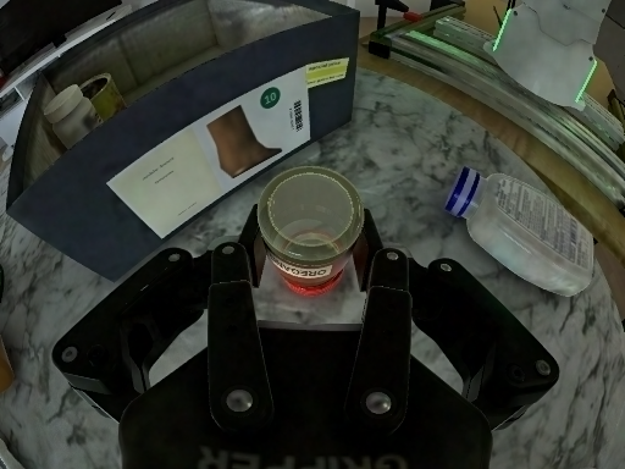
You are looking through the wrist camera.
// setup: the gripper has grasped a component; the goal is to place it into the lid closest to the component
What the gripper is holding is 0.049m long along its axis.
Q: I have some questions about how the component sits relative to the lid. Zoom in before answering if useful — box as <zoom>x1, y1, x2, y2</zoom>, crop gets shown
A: <zoom>220, 160, 410, 350</zoom>
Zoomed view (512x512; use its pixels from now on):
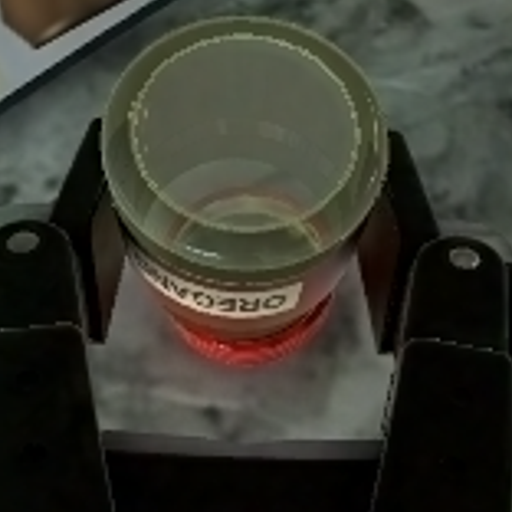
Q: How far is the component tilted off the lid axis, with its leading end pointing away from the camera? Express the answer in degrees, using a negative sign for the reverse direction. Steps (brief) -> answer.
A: If it were straight, the component would be seen about 25° from end-on
It's seen about 22° from end-on
Its tail end leans 25 - 22 = 3° towards the camera, so its leading end points away from the camera
Answer: 3
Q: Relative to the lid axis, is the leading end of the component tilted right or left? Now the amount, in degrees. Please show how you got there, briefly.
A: Leading end at (237, 244)
30 mm back along its center line: (241, 179)
If it were straight, that would be at (228, 171)
The difference has a component of 12.0 px right
At about 5.86 px/mm, that's 12.0 / 5.86 = 2.0 mm
Its tail end leans asin(2.0 / 30) = 4° that way, so its leading end points left
Answer: Left, 4 degrees
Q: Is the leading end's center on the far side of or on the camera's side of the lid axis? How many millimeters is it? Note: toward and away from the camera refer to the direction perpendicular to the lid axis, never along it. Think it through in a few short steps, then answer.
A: Leading end at (237, 244), lid at (246, 263)
Gap along the axis ≈ 28.0 mm
Pushed straight in, it lands at (243, 293)
Its miss has a component of 29.3 px towards the camera
Scale that way ≈ 3.84 px/mm
Offset = 29.3 / 3.84 = 7.6 mm
Answer: Camera's side, 7.6 mm
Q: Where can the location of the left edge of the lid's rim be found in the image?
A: (163, 272)
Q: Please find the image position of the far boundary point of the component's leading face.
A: (228, 159)
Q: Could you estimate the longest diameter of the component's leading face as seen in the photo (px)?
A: 194 px
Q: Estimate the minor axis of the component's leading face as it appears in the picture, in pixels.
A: 179 px
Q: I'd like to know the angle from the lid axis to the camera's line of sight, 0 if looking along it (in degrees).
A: 23 degrees
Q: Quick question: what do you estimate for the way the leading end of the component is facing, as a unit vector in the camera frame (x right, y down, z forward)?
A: [-0.04, 0.42, 0.91]
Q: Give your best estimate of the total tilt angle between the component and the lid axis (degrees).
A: 5 degrees
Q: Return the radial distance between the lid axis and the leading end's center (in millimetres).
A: 7.8 mm
